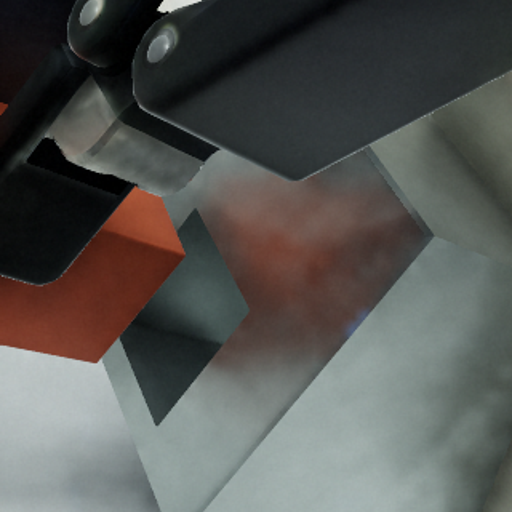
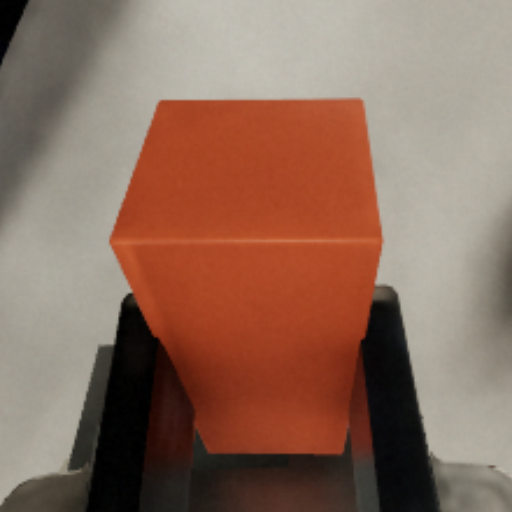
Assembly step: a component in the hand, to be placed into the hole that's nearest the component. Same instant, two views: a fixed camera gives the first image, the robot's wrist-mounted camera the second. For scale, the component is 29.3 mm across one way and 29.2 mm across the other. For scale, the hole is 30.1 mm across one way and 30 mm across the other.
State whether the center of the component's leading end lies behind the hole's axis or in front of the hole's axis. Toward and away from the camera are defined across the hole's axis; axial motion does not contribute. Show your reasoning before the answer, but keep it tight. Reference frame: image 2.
Image 2: leading end at [277, 394], hole at [227, 410]
Image 1: leading end at [121, 258], hole at [176, 314]
Let g be the gap along the axis, d the offset away from image 2's camera, and s the offset to the right in image 2
s ≈ 12.5 mm
In image 2 it looks -0.1 mm out along the axis: 0.48 g + 0.87 d - 0.1 s = -0.1
In image 1 it looks 12.4 mm out along the axis: 0.82 g + 0.23 d + 0.52 s = 12.4
Solving: g = 8.1 mm, d = -3.1 mm
Answer: In front
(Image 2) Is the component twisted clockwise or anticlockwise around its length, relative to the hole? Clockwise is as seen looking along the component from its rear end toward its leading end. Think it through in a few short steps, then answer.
Across its leading end, its midline runs from [214, 394] to [340, 394]
Matched to the hole, that would run from [214, 396] to [340, 392]
So it's rolled about 3° clockwise
Answer: Clockwise
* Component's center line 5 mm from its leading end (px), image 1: [98, 251]
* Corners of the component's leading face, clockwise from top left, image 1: [145, 154], [188, 256], [97, 365], [62, 259]
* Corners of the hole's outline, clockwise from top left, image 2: [173, 361], [286, 357], [289, 466], [158, 472]
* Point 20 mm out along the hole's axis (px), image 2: [213, 366]
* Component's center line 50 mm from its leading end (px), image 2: [260, 220]
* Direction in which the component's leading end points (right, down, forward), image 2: [0.02, 0.56, 0.83]
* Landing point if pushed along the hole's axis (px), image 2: [279, 410]
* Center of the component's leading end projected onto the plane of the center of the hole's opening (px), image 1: [157, 268]
